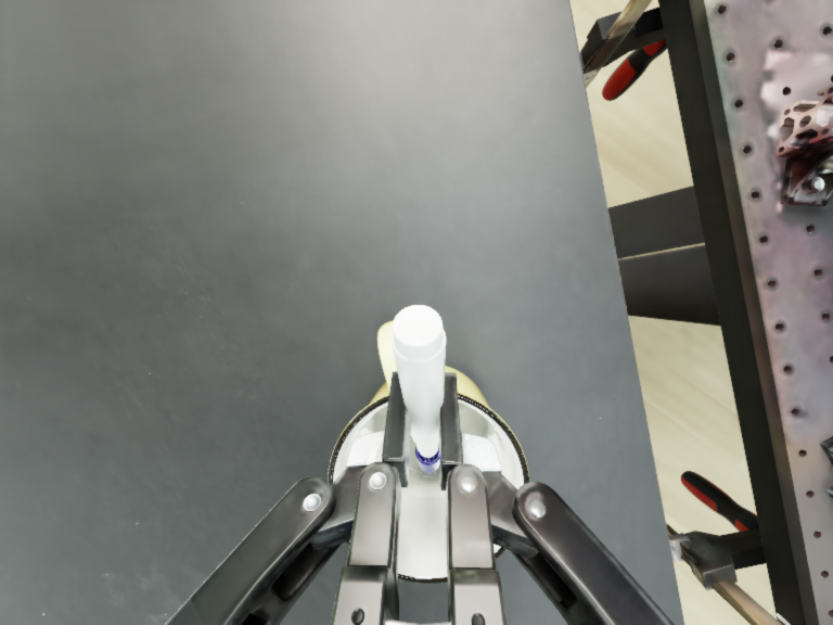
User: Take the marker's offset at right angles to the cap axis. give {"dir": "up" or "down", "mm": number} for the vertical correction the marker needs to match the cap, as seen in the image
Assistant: {"dir": "up", "mm": 1.9}

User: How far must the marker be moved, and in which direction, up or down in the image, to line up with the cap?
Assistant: 1.9 mm up
